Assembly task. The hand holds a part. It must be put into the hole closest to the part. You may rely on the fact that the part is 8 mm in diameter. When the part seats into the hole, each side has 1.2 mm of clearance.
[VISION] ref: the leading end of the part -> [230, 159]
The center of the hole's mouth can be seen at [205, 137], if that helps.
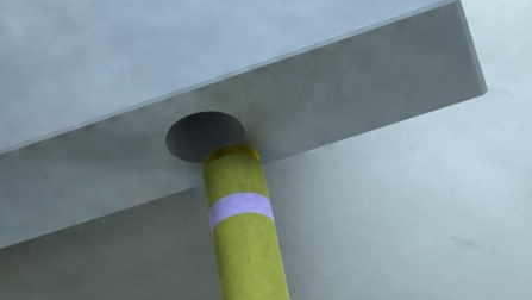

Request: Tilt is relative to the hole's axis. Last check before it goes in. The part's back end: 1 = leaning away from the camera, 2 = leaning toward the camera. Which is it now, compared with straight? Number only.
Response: 1
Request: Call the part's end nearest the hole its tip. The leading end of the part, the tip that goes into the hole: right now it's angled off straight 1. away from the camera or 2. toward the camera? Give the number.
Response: 2
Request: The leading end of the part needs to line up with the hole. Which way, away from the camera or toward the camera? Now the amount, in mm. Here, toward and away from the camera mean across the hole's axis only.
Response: 4.8 mm toward
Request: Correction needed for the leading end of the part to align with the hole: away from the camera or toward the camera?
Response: Toward
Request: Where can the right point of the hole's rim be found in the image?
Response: [244, 131]
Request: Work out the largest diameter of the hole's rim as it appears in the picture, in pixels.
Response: 79
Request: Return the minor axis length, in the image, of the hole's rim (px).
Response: 50
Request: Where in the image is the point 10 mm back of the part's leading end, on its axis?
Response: [242, 222]
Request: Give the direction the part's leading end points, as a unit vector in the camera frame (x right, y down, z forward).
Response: [-0.09, -0.67, 0.73]
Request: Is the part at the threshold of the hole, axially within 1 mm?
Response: Yes
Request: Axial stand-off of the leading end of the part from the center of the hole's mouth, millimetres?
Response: 0.4 mm
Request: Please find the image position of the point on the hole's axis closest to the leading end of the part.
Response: [205, 139]
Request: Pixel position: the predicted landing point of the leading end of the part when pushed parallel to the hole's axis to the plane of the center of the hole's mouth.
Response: [230, 157]
